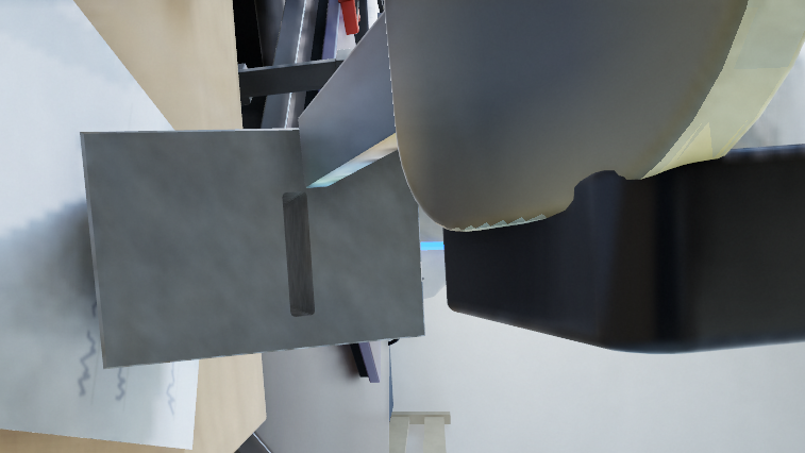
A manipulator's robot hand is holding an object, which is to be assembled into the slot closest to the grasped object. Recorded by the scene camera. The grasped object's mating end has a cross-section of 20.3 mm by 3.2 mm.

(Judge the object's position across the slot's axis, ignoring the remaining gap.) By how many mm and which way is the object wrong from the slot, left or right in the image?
3.8 mm left
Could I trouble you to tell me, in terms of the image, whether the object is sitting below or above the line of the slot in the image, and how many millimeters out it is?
Above, 11.7 mm
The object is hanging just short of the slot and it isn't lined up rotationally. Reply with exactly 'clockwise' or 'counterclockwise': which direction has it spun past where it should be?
counterclockwise
